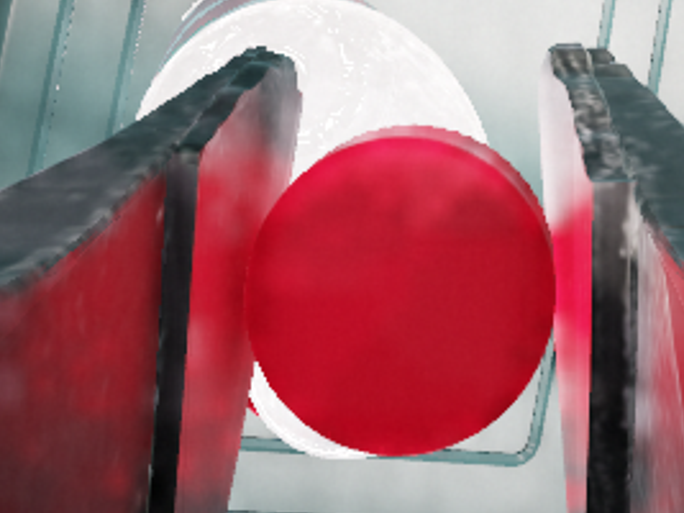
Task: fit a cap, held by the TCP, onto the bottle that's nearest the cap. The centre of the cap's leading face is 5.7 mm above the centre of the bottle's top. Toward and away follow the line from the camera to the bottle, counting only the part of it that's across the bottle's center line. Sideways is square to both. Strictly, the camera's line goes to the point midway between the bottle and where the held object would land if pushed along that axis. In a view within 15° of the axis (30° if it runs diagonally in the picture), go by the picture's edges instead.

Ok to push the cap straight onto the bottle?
Not yet. Swing the cap's back end 11 deg to the right and 10 deg away from the viewer, pivoting on its leading end. Shift the cap 9 mm to the left and 8 mm away from the viewer. Then slide it straight on.

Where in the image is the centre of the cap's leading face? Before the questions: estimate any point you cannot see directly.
(411, 269)

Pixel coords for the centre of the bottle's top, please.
(356, 351)

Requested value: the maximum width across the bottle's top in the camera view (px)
231 px

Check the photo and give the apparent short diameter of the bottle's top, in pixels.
207 px

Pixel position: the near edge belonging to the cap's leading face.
(363, 132)

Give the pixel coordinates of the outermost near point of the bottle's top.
(317, 250)

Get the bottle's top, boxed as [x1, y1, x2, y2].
[243, 242, 463, 460]

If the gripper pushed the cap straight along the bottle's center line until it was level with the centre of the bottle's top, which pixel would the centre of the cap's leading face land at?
(404, 255)

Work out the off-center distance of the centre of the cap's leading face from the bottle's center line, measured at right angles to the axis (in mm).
12 mm

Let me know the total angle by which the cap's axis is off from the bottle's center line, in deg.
15 deg
